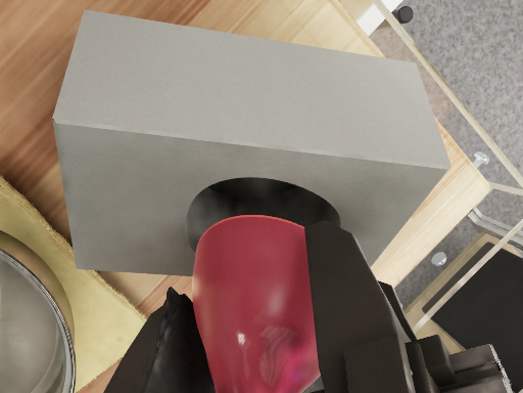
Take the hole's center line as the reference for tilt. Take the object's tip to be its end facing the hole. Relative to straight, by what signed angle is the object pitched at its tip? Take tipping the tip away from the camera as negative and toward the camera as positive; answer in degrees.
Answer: -8.2°
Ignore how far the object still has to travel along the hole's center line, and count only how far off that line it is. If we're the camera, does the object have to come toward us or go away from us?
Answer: toward us
